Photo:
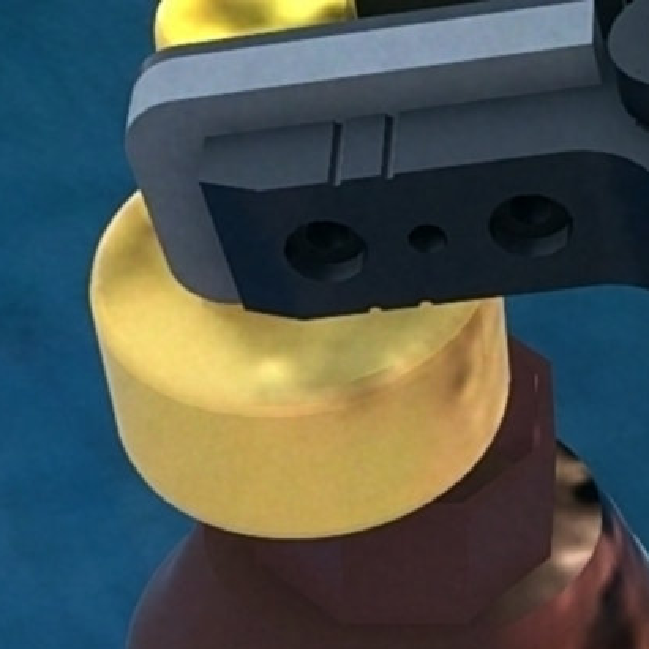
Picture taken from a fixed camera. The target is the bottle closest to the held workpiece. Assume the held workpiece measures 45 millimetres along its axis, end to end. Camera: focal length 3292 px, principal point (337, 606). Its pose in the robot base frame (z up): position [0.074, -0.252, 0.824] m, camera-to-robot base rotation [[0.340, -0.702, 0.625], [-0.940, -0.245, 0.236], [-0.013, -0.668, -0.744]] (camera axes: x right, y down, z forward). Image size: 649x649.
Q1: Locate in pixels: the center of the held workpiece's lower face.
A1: (314, 402)
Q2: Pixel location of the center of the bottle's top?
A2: (405, 405)
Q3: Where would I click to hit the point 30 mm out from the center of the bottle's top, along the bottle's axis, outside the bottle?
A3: (406, 155)
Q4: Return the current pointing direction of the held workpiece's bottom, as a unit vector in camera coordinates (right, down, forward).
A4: [0.10, 0.65, 0.75]
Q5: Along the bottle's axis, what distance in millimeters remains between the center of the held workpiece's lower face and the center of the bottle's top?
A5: 6 mm
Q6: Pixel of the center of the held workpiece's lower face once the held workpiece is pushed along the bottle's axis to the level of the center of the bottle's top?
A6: (315, 446)
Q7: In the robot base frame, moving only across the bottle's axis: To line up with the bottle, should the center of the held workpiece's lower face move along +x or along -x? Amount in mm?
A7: +x, 8 mm
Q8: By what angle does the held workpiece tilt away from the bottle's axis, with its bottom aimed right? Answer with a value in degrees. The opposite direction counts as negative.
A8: 5
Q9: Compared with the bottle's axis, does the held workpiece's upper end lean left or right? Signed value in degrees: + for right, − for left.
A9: -5
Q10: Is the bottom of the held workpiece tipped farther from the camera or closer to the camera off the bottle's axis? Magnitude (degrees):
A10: Farther, 1°
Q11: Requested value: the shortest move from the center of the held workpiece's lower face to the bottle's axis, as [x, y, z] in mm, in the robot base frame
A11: [7.7, -6.0, 0.0]
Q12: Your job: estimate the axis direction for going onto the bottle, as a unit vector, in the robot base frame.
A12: [0.00, 0.00, -1.00]
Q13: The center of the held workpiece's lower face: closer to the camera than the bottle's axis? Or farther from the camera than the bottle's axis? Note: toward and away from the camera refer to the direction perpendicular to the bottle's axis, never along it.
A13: Closer
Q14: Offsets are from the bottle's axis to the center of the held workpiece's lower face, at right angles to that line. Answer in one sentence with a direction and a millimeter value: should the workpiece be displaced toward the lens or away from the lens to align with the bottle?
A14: It should be displaced 5 mm away from the lens.
